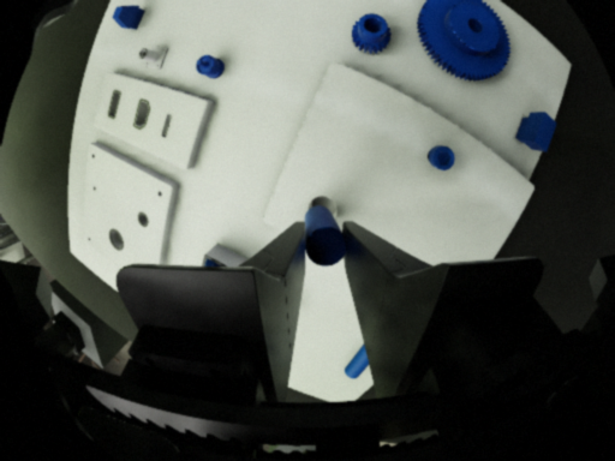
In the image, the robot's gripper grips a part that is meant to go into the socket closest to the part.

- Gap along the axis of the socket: 7.5 mm
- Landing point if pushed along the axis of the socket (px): (320, 215)
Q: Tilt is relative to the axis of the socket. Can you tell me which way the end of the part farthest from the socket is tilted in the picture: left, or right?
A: Right
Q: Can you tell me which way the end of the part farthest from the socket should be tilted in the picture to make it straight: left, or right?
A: Left
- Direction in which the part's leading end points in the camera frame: [-0.02, -0.26, 0.97]
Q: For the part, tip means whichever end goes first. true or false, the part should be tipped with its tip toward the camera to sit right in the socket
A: true
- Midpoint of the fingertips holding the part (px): (323, 233)
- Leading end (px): (318, 219)
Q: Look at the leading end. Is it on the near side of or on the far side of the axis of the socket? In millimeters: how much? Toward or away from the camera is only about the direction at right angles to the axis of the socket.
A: Far side, 3.6 mm
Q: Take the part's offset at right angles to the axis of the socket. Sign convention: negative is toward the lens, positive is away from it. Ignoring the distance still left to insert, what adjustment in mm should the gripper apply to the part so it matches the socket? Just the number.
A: -3.6
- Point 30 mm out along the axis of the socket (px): (316, 227)
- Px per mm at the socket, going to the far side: 1.6
